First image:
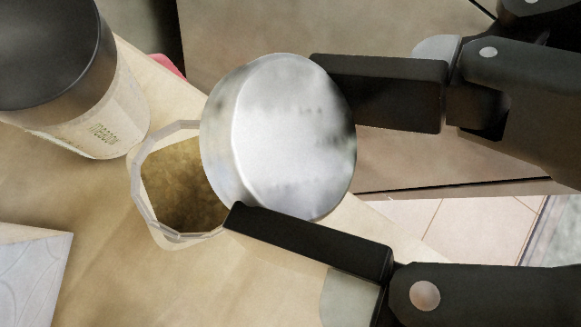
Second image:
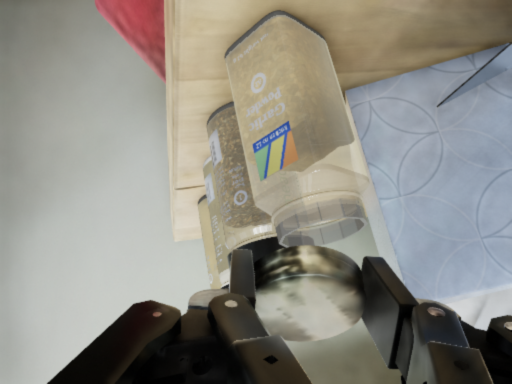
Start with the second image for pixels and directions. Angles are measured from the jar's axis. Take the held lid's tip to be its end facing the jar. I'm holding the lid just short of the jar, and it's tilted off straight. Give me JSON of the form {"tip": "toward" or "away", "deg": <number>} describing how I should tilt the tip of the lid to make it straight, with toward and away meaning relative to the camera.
{"tip": "toward", "deg": 26.7}

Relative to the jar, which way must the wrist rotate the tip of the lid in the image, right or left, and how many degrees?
Left, 4.9 degrees

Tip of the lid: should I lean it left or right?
Left.

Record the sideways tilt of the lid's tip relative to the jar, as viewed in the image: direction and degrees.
Right, 4.9°

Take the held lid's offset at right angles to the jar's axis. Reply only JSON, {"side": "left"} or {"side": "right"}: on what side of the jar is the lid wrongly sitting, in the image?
{"side": "left"}

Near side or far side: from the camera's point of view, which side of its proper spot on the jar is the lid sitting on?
Near side

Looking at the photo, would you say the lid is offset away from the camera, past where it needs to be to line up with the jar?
No
